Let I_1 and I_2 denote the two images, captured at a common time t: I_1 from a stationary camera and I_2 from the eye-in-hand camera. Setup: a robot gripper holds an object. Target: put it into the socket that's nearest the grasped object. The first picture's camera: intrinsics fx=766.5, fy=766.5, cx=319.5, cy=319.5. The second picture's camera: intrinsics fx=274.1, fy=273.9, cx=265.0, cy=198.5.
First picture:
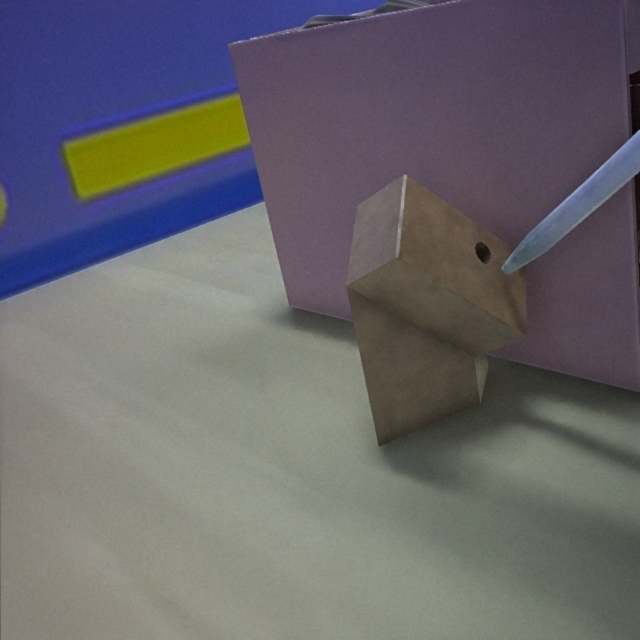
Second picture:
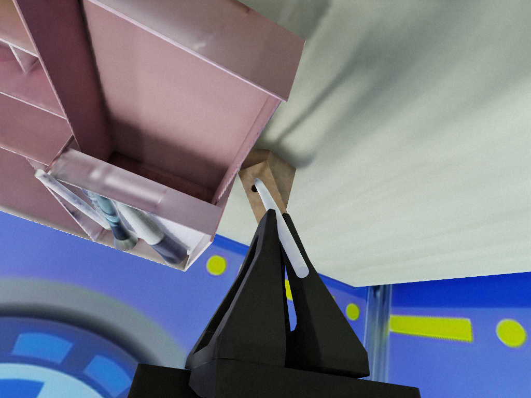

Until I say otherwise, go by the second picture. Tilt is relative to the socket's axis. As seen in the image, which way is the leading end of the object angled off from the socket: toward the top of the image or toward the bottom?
top
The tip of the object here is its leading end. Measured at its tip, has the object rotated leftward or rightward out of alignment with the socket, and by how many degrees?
Leftward, 7°
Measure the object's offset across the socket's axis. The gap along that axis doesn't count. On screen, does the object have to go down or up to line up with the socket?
Down
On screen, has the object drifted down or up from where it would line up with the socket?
Up
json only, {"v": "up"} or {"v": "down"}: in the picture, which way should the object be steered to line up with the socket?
{"v": "down"}
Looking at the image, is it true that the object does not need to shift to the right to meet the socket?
Yes
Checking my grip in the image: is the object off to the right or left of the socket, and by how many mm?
Right, 1.1 mm
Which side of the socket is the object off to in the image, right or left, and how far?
Right, 1.1 mm
